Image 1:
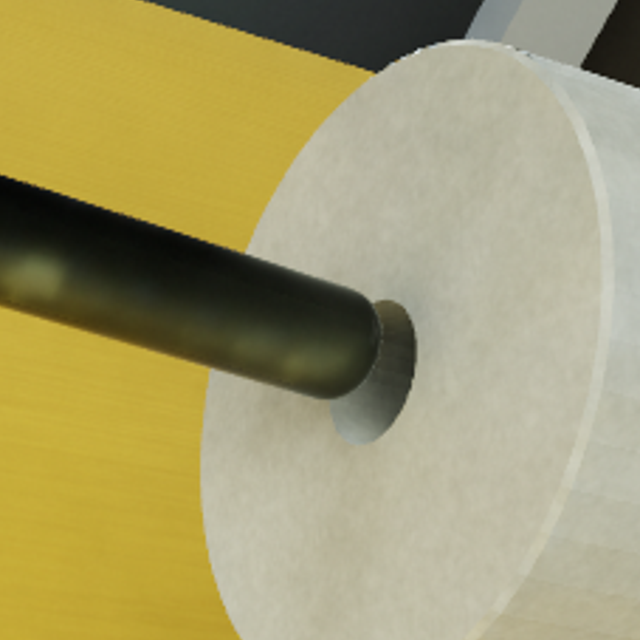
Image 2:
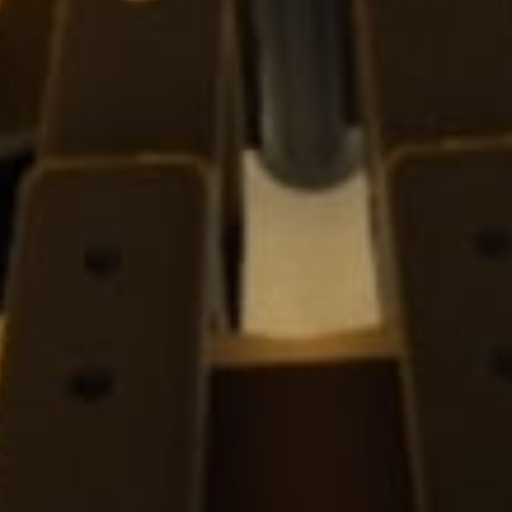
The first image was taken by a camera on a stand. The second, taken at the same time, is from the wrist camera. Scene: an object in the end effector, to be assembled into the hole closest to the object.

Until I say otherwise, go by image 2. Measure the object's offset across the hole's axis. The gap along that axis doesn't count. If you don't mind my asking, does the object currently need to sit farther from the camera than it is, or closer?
farther

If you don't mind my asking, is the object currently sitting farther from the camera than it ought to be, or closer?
closer

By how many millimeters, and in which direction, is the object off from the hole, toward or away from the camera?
1.6 mm toward the camera

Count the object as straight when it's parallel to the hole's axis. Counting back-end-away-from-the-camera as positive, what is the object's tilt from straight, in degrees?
-4 degrees

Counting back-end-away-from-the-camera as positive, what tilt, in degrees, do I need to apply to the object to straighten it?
4 degrees

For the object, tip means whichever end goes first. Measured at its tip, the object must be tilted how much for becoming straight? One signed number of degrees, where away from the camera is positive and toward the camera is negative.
-4°
